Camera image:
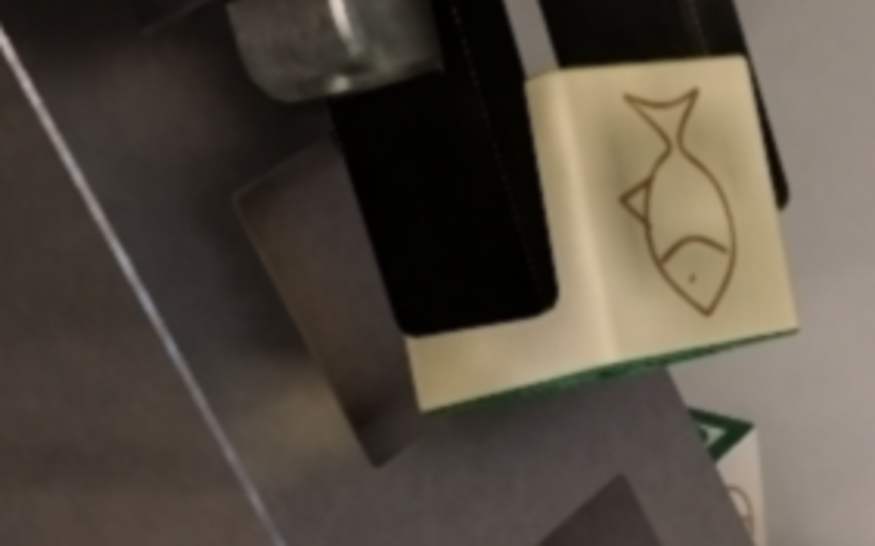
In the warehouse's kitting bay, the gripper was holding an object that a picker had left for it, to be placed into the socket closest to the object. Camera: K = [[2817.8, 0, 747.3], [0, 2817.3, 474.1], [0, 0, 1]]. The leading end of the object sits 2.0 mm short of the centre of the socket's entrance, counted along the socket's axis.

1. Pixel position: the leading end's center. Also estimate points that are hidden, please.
(490, 262)

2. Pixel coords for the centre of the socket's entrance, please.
(398, 268)

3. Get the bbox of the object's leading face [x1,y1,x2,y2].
[357, 118, 613, 417]

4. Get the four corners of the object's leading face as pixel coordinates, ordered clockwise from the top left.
(357, 132), (559, 118), (613, 383), (415, 417)

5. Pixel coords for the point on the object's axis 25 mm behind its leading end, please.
(649, 215)

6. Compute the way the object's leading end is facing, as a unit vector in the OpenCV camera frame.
[-0.72, 0.14, 0.68]

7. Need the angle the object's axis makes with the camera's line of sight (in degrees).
43.1°

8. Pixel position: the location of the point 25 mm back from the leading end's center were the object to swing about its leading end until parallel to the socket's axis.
(650, 210)

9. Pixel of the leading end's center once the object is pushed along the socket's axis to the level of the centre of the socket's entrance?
(478, 266)

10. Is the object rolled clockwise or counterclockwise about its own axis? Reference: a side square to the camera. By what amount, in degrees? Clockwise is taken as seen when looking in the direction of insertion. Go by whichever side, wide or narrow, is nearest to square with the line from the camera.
clockwise, 7.0°

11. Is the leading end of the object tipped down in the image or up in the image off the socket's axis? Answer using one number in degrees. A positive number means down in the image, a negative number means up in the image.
-1.1

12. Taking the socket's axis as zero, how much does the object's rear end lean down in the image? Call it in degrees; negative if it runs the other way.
1.1

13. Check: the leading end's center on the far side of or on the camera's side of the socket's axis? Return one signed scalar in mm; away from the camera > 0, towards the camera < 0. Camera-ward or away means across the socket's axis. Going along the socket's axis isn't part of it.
11.2

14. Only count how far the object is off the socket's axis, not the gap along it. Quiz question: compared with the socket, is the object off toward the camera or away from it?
Away from it

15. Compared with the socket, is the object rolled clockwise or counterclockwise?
clockwise

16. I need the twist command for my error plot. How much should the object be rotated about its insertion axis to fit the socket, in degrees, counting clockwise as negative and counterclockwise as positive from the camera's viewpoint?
20.5°

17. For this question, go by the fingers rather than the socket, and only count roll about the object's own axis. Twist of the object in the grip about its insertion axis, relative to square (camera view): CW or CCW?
CW

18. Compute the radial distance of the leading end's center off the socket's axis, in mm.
11.5 mm
